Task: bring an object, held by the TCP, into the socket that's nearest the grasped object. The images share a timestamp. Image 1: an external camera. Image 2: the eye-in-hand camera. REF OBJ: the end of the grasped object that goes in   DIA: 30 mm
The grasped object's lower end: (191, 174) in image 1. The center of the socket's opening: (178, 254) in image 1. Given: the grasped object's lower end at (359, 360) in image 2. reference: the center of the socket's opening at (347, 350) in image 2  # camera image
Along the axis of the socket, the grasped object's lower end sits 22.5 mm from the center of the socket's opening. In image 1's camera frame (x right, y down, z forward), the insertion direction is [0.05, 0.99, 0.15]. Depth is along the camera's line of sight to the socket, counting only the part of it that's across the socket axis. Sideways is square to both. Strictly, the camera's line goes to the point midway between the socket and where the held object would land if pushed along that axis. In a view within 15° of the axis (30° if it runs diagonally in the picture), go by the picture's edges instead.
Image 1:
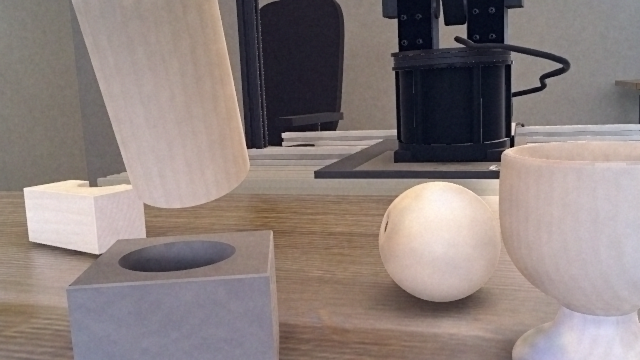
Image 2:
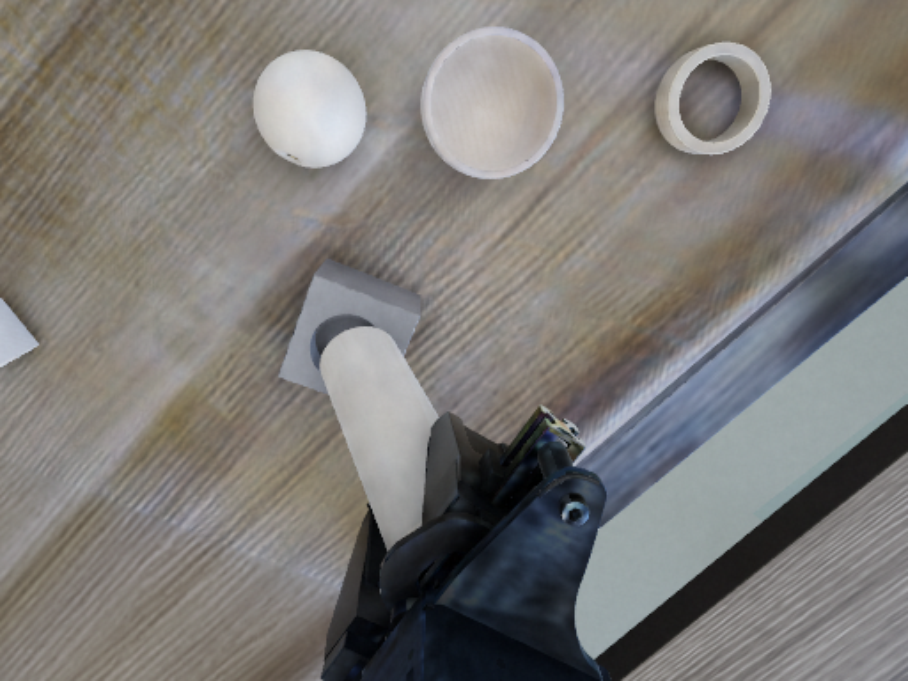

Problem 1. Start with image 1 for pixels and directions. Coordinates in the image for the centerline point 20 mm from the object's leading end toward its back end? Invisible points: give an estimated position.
(173, 104)
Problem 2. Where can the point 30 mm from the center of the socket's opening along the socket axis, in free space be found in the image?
(168, 144)
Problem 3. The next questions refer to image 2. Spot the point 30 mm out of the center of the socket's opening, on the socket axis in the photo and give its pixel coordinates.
(337, 377)
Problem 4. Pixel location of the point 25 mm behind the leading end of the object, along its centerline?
(377, 399)
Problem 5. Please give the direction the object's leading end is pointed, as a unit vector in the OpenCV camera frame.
[-0.38, -0.51, 0.77]
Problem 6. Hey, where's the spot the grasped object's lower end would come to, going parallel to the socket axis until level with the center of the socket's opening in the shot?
(365, 341)
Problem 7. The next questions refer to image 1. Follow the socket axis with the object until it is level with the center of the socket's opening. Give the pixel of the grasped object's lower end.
(198, 258)
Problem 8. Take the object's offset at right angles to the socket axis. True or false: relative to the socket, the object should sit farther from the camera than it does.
True
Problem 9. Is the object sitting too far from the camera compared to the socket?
No
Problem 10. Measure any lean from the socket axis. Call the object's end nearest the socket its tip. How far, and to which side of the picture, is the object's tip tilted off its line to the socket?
9° to the right
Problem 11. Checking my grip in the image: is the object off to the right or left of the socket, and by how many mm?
Right, 5 mm
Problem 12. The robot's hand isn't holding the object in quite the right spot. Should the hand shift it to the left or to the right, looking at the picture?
It should shift it to the left.
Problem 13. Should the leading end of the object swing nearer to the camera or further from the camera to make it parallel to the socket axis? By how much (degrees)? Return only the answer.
23 degrees nearer
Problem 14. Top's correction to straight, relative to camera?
23° away from the camera.
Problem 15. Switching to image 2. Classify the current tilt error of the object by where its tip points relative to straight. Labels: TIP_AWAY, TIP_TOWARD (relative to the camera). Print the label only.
TIP_TOWARD
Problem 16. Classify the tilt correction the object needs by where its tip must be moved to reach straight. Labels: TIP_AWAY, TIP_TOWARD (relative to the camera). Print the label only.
TIP_AWAY
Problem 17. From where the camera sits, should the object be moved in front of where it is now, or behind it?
behind
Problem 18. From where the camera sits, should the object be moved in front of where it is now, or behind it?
behind
